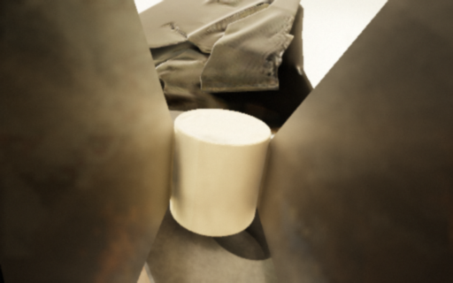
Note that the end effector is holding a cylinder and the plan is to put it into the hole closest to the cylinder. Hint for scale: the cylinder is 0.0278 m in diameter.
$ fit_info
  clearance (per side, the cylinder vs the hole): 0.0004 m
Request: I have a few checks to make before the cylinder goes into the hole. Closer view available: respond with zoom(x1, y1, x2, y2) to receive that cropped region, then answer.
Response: zoom(60, 33, 310, 283)
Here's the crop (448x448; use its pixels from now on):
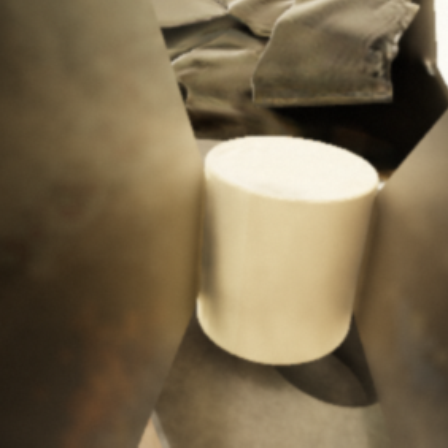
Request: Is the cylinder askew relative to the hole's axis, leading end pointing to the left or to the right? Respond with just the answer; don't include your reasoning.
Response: Right
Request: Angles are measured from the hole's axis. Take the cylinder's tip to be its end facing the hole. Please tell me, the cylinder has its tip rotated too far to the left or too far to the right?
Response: Too far to the right.
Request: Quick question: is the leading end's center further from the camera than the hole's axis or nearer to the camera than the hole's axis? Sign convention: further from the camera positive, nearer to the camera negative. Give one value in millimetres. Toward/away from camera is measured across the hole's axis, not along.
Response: -5.1
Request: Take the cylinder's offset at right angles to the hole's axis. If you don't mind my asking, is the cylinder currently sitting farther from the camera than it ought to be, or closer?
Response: closer
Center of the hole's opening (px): x=328, y=344
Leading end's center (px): x=274, y=312
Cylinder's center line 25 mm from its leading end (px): x=290, y=188
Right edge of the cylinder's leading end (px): x=347, y=333
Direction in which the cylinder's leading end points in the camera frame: [-0.12, 0.91, 0.40]
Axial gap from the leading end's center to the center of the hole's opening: 5.1 mm
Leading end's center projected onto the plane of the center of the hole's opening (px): x=265, y=332
